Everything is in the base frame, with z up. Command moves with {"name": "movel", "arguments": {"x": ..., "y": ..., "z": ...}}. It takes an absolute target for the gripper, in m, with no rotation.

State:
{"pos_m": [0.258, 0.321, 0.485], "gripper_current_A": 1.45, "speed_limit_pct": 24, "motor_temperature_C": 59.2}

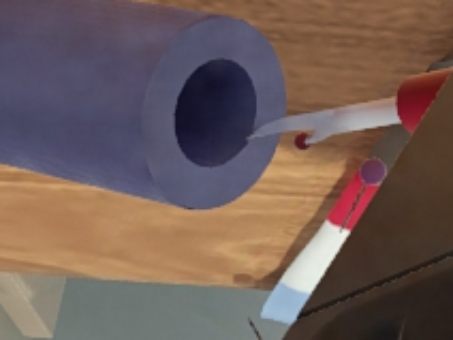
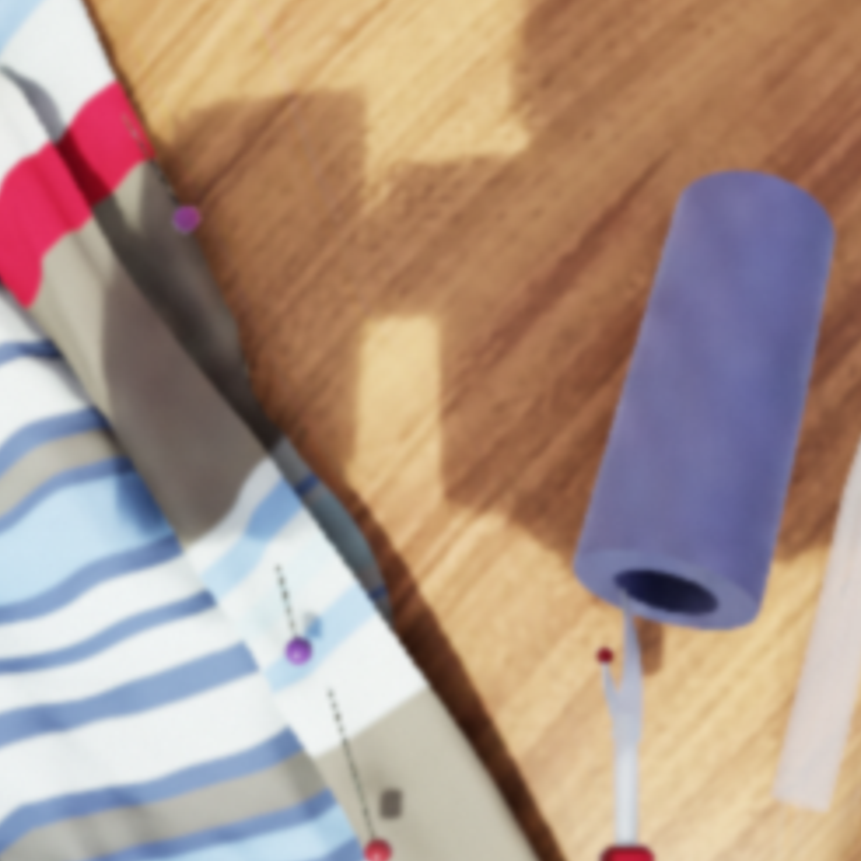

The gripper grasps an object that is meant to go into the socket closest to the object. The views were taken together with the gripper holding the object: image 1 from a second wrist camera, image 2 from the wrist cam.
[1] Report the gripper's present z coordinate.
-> 0.485
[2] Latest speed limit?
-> 24%
